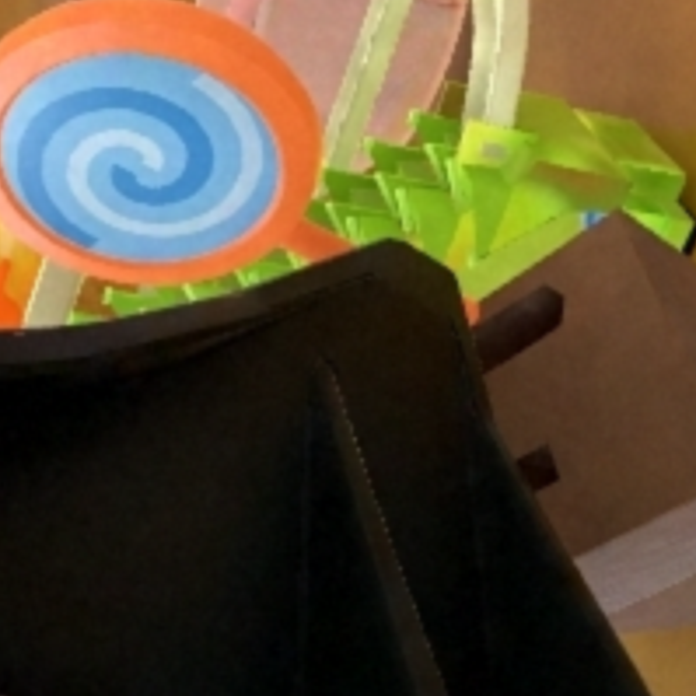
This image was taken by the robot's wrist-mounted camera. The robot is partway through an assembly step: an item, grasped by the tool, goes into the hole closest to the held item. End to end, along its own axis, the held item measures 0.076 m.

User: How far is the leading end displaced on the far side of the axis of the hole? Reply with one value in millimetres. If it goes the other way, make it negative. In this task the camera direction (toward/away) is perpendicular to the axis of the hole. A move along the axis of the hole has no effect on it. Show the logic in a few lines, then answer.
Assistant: Leading end at (472, 317), hole at (495, 340)
Gap along the axis ≈ 2.3 mm
Pushed straight in, it lands at (482, 321)
Its miss has a component of 19.9 px away from the camera
Scale that way ≈ 5.38 px/mm
Offset = 19.9 / 5.38 = 3.7 mm
=> 3.7
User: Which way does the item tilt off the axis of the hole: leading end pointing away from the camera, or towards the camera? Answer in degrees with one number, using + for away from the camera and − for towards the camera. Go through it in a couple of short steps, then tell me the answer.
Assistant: If it were straight, the item would be seen about 40° from end-on
It's seen about 51° from end-on
Its rear end leans 51 - 40 = 11° away from the camera, so its leading end points towards the camera
=> -11
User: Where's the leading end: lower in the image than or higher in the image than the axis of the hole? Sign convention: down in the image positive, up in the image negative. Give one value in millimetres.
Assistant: -1.8
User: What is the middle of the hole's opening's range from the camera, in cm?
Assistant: 13.3 cm
